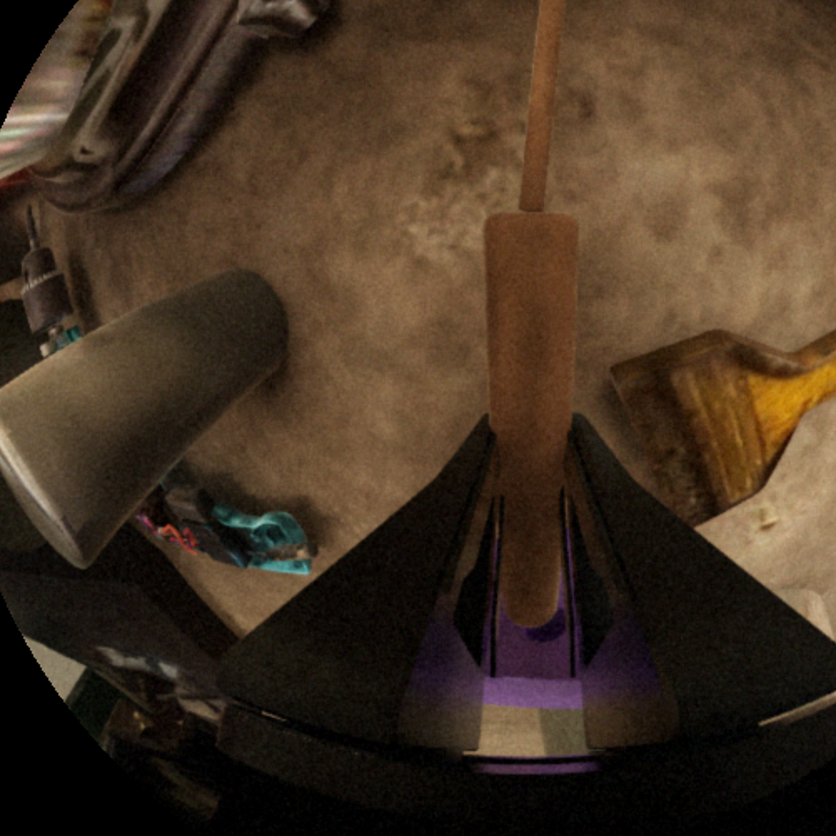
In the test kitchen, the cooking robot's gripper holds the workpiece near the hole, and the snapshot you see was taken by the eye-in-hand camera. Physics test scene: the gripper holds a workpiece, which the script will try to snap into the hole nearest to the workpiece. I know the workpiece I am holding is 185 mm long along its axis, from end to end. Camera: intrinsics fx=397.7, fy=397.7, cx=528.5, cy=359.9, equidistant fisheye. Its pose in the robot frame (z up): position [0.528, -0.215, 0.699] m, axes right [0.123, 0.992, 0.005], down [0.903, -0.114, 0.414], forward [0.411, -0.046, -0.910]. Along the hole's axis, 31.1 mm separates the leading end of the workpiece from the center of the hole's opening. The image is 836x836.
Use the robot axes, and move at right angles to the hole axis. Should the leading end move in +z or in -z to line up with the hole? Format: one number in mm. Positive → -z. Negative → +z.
+10
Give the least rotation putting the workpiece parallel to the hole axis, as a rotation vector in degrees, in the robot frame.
[0, 3, 8]
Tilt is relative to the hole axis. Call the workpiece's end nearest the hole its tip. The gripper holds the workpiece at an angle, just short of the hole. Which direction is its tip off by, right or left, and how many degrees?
Left, 8 degrees
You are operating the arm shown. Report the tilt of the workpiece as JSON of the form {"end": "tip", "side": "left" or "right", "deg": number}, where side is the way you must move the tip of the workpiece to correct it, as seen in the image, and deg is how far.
{"end": "tip", "side": "right", "deg": 8}
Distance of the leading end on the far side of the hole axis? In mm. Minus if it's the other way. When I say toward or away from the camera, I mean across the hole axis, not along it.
-10
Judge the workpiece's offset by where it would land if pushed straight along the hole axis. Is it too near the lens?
Yes
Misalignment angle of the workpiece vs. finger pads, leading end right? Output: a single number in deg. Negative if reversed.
-1
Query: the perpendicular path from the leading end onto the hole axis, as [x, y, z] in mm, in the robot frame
[0.0, 2.3, -10.4]
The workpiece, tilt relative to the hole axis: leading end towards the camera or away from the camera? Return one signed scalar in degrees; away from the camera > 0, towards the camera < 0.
-1
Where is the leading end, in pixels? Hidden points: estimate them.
[529, 608]
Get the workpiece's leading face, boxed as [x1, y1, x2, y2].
[504, 588, 555, 629]
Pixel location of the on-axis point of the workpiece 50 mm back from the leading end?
[532, 507]
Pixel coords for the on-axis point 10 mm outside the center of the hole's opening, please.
[541, 611]
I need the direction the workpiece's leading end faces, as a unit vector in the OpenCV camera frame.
[-0.01, 0.93, 0.37]
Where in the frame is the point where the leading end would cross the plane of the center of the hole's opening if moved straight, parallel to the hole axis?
[539, 643]
